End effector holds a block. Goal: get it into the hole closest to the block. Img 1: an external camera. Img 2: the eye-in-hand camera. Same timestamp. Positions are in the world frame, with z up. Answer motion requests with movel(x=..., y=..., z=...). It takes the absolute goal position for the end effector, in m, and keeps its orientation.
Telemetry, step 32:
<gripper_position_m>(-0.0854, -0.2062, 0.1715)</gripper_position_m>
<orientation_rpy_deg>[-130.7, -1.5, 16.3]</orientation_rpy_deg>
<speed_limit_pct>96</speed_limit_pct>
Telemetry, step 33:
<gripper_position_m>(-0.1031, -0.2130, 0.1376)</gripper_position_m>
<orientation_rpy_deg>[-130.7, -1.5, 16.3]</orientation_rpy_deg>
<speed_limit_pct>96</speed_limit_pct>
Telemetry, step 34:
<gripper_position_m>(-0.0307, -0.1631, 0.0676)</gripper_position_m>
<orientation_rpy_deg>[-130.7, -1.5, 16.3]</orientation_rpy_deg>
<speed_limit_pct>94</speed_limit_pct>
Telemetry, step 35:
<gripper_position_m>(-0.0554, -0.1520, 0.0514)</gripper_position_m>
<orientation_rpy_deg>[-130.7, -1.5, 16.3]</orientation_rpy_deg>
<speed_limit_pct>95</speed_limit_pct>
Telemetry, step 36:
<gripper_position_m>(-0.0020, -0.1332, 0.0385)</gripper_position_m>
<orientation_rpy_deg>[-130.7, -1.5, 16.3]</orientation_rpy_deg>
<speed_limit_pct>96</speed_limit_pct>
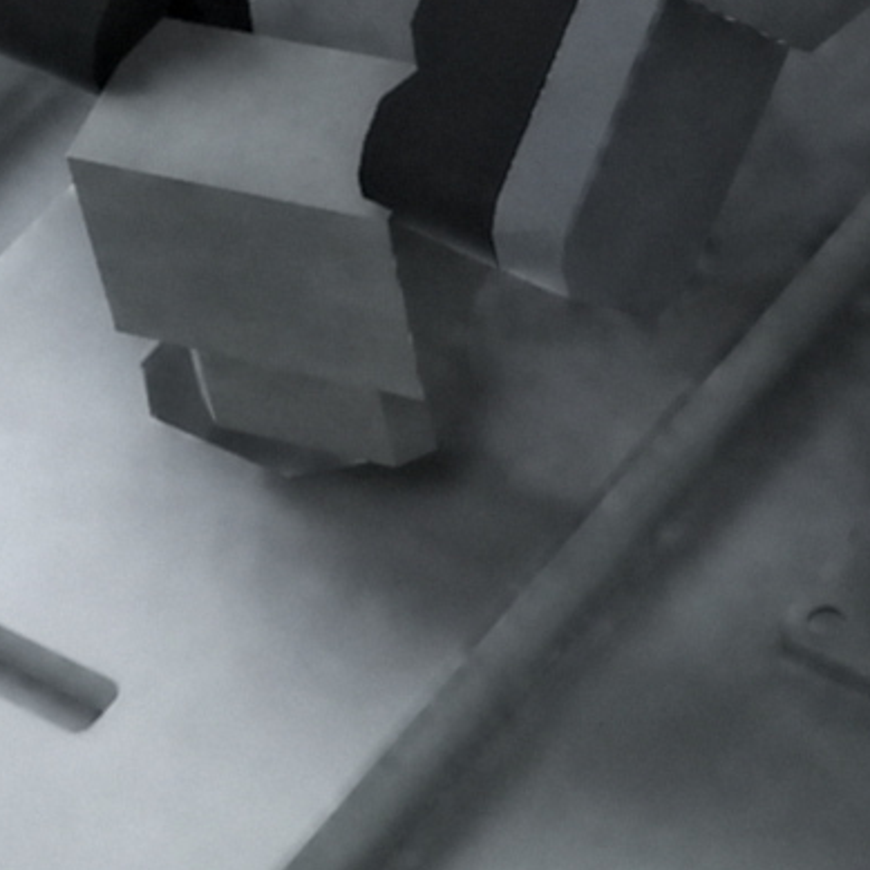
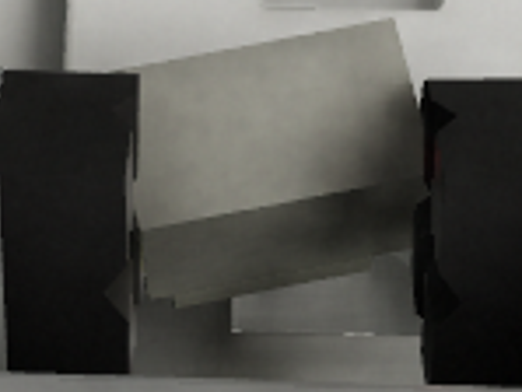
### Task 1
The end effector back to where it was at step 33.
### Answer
movel(x=-0.1031, y=-0.2130, z=0.1376)
